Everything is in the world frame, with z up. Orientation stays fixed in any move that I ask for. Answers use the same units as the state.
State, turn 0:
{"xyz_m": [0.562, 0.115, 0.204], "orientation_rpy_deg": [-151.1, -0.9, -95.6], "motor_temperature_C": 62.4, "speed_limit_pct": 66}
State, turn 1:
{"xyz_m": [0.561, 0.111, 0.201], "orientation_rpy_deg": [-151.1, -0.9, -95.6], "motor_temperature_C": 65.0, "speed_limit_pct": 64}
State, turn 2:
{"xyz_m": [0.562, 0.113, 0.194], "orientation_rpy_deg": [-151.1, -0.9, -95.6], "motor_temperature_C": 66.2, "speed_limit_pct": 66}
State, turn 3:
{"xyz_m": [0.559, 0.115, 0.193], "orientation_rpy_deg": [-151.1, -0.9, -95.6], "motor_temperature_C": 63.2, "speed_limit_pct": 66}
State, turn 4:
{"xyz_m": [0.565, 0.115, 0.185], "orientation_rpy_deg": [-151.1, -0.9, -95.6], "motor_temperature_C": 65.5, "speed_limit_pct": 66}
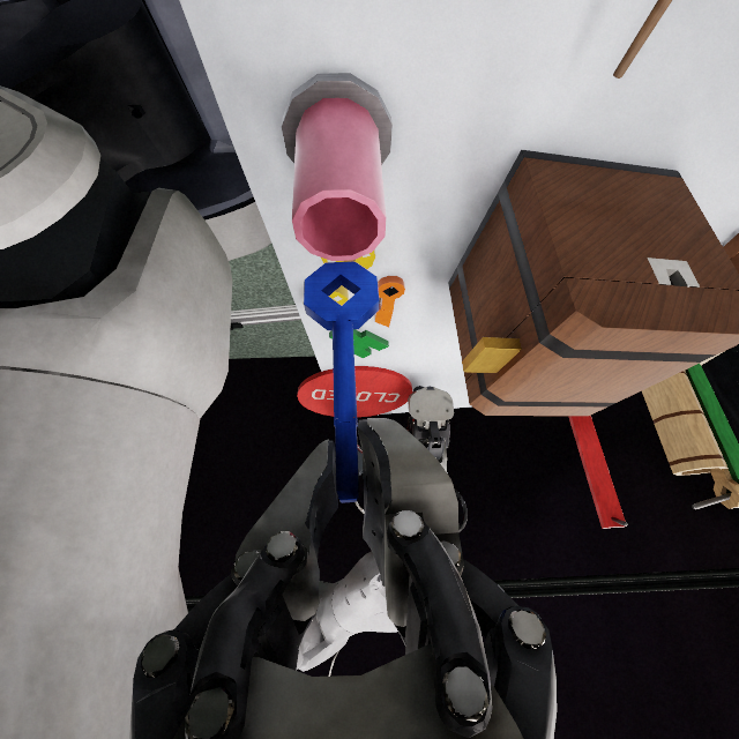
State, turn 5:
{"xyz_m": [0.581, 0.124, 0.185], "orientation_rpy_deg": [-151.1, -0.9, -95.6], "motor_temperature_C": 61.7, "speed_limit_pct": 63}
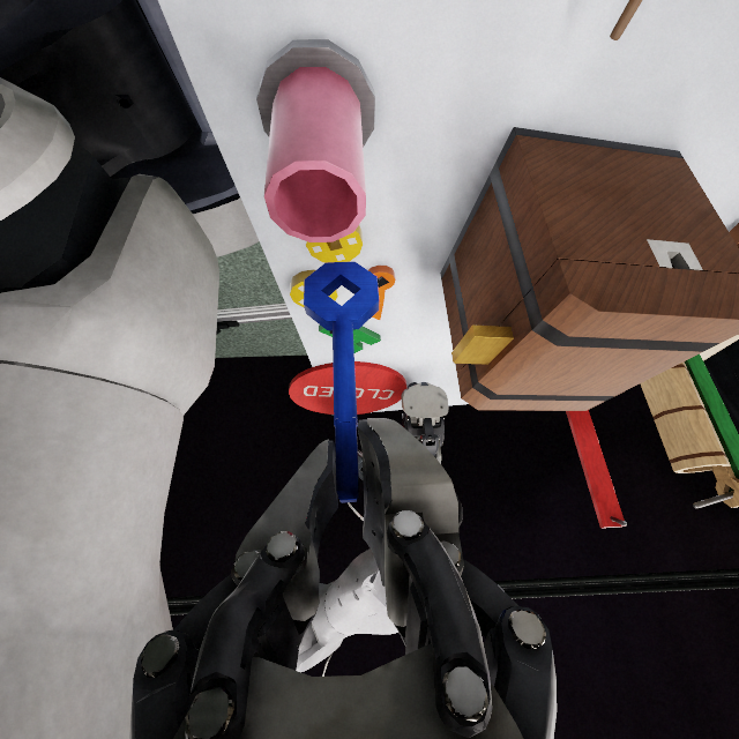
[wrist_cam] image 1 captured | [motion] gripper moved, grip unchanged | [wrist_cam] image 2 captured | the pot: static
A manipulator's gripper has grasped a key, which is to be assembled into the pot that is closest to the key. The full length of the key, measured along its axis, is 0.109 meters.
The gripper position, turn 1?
[0.561, 0.111, 0.201]
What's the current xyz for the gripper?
[0.581, 0.124, 0.185]
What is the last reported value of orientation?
[-151.1, -0.9, -95.6]
